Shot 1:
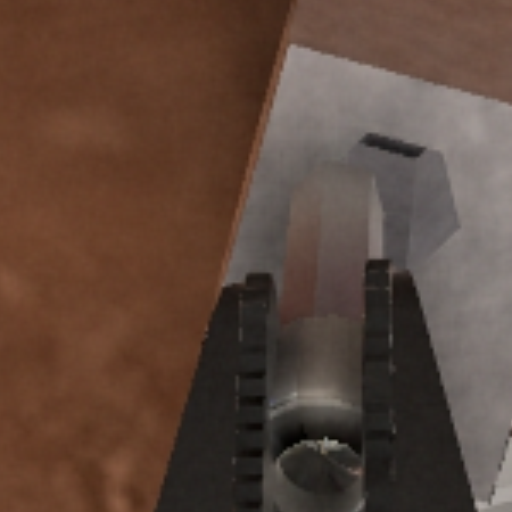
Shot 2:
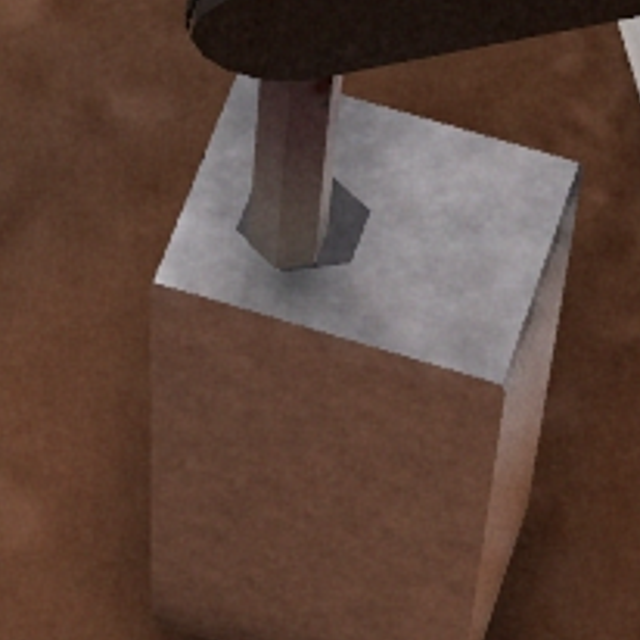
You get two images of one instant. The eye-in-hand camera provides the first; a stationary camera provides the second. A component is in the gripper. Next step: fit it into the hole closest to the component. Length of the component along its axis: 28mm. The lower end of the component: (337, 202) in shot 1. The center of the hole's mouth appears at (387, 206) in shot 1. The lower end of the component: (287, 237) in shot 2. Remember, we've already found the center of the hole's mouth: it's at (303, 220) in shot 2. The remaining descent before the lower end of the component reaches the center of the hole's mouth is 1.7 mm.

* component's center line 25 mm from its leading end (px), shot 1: (323, 445)
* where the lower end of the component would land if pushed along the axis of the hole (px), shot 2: (286, 253)

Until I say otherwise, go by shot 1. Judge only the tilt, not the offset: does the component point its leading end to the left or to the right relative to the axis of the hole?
left

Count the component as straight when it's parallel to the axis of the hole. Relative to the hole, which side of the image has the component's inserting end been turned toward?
Left

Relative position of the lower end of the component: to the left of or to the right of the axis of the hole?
left

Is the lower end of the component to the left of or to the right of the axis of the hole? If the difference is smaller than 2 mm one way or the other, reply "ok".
left
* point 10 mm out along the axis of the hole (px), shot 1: (378, 288)

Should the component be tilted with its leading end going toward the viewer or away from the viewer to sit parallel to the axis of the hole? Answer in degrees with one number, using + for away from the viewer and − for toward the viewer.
+0.7
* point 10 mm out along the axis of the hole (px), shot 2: (309, 121)
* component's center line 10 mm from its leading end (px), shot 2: (296, 132)
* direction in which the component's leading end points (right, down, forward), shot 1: [0.04, -0.24, 0.97]

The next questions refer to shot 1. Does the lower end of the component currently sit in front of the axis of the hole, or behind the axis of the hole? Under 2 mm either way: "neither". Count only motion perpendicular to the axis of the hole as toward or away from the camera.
neither

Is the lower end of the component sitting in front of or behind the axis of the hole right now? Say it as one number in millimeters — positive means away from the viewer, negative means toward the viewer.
-1
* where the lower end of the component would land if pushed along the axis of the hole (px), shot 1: (339, 189)

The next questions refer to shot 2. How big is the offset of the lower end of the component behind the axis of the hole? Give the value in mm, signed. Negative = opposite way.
-2

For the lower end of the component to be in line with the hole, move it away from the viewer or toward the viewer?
away
